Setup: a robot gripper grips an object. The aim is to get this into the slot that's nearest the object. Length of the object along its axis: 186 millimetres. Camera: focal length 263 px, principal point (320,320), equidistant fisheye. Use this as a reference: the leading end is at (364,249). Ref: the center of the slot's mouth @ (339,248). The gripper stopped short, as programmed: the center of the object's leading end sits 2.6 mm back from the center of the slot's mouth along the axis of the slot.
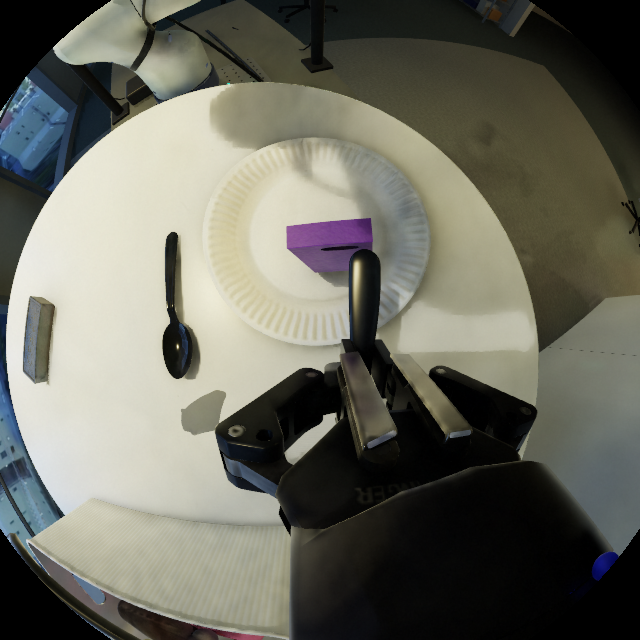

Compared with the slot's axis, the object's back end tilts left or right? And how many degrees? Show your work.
Leading end at (364,249)
50 mm back along its center line: (363,327)
If it were straight, that would be at (368,327)
The difference has a component of 5.4 px left
At about 1.6 px/mm, that's 5.4 / 1.6 = 3.4 mm
Its back end leans asin(3.4 / 50) = 4° that way, so its leading end points right
Final answer: 4 degrees left

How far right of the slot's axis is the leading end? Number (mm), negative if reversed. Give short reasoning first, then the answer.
Leading end at (364,249), slot at (339,248)
Gap along the axis ≈ 2.6 mm
Pushed straight in, it lands at (364,245)
Its miss has a component of 24.6 px right
Scale that way ≈ 1.54 px/mm
Offset = 24.6 / 1.54 = 16.0 mm
Final answer: 16.0

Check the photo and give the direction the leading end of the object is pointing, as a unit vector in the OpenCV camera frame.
[0.03, -1.00, -0.01]

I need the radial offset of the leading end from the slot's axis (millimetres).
16.4
